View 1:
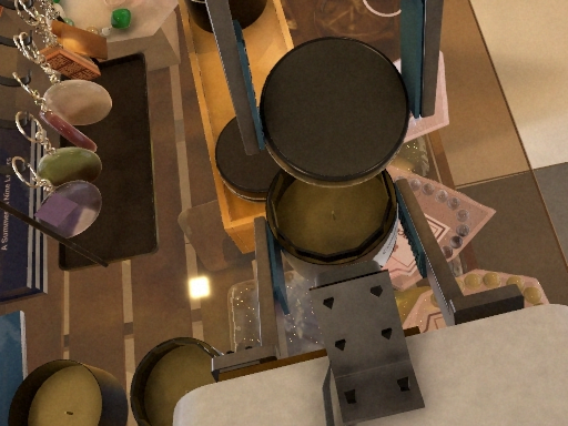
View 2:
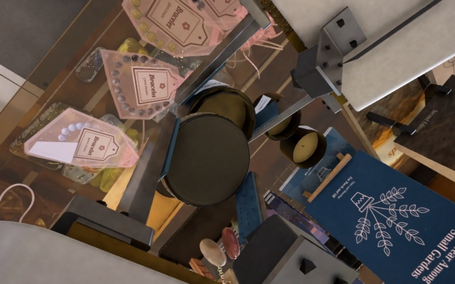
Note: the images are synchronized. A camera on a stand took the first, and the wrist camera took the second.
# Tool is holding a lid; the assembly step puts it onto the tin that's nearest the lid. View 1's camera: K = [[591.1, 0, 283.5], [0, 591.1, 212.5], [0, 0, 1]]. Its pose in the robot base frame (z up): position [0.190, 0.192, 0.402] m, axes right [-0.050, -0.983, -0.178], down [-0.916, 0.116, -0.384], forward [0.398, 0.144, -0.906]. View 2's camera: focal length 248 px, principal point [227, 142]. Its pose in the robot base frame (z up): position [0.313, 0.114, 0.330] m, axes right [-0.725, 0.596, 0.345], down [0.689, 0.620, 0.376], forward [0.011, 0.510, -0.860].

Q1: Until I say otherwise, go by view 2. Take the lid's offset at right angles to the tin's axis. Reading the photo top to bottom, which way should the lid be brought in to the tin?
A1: Toward the top
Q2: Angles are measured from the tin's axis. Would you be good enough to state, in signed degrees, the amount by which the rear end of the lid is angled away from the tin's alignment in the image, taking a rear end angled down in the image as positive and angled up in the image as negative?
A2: -16°
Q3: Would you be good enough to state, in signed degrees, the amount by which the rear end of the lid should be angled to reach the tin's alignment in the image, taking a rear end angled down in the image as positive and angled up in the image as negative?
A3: +16°
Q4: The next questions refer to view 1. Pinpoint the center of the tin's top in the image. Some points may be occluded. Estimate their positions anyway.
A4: [328, 198]
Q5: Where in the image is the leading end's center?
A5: [333, 114]
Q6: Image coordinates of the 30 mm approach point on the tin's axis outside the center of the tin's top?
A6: [321, 170]
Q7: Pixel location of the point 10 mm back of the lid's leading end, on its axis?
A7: [334, 107]
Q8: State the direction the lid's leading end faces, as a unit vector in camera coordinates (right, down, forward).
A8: [0.02, 0.15, 0.99]
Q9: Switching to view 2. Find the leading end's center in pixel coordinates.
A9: [204, 159]
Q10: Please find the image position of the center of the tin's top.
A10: [224, 126]
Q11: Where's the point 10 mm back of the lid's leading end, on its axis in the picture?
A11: [209, 161]
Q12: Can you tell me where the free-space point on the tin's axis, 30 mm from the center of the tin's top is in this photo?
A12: [238, 139]
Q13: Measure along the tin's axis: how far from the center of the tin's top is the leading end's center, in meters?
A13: 0.0300 m
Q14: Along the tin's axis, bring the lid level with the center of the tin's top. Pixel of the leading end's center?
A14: [195, 143]
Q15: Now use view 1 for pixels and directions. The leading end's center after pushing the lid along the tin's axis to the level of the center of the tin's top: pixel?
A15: [339, 146]
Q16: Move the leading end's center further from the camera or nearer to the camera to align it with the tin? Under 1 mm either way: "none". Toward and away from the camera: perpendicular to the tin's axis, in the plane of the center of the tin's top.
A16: nearer
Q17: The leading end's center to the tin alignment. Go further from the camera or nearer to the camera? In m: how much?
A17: 0.0264 m nearer
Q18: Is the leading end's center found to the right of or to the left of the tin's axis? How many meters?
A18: 0.0107 m right
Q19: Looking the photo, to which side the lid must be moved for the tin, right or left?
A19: Left
